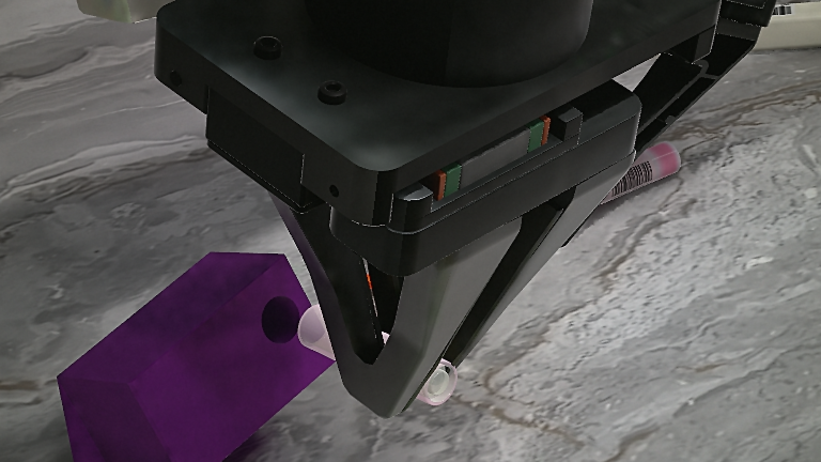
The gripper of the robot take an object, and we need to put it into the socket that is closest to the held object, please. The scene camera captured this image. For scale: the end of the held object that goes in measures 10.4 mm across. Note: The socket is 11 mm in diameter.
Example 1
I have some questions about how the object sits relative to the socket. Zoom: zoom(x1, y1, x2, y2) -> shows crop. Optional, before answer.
zoom(230, 260, 340, 370)
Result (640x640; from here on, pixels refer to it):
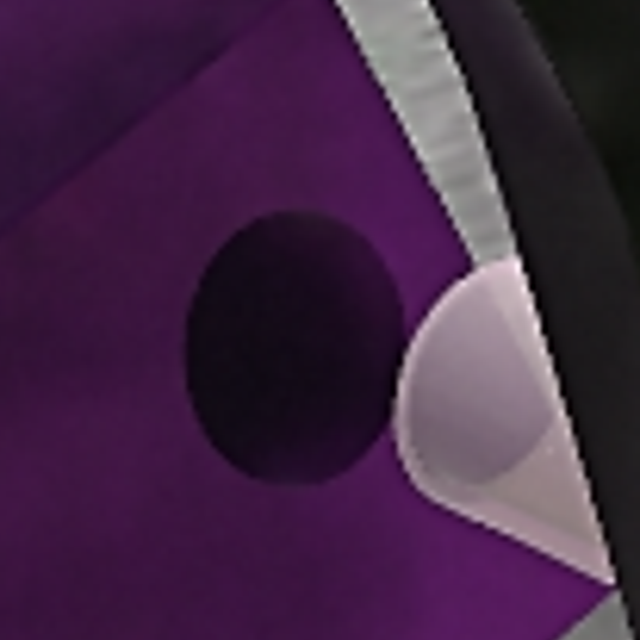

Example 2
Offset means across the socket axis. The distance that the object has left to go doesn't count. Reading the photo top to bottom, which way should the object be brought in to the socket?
Toward the top

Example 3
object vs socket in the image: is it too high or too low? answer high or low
low

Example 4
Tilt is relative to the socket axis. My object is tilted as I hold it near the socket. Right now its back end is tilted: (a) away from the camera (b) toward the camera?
a

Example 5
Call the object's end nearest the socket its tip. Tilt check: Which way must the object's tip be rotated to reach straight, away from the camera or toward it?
The tip must be rotated 9° away from the camera.

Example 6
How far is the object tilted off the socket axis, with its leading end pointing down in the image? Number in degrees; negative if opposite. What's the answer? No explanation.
-16

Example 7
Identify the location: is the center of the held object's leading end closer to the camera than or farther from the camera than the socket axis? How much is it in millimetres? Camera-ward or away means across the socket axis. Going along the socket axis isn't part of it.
farther, 3 mm

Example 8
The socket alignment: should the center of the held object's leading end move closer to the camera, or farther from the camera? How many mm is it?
closer, 3 mm
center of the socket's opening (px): [295, 348]
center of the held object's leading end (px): [490, 380]
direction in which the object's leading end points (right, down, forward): [-0.70, -0.29, 0.65]
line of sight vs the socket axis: 37°
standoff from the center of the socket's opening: 9 mm
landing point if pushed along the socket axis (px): [359, 372]
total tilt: 18°
